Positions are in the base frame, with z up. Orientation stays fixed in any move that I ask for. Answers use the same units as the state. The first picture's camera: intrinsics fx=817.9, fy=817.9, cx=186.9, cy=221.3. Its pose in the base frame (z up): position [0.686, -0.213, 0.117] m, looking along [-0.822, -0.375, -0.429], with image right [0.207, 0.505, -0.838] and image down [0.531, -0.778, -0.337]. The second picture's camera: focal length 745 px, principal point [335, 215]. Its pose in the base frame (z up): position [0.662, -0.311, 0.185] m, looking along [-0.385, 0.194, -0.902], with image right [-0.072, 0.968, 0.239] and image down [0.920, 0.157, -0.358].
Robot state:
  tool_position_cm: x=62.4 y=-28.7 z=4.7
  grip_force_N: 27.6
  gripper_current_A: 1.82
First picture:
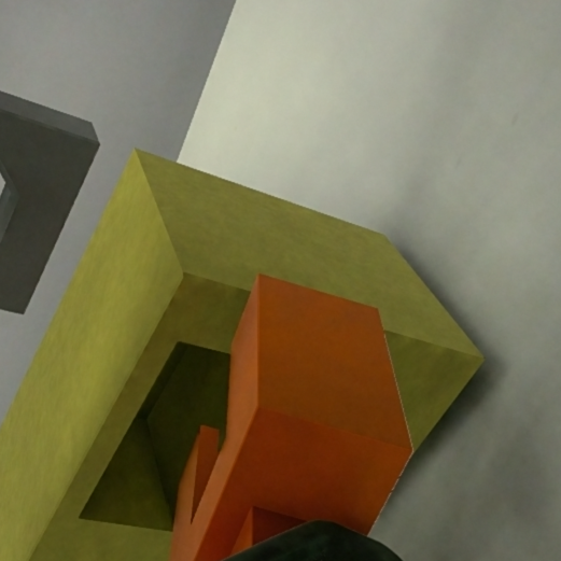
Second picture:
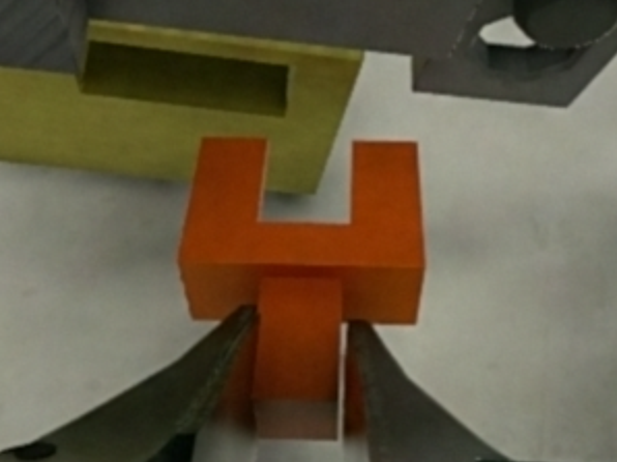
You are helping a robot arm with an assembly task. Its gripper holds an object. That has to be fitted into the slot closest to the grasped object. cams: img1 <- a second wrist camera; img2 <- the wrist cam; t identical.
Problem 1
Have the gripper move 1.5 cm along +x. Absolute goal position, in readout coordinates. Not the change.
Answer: x=63.9 y=-28.7 z=4.7

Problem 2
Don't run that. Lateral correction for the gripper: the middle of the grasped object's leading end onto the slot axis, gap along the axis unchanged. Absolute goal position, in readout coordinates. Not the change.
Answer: x=62.5 y=-31.8 z=4.4
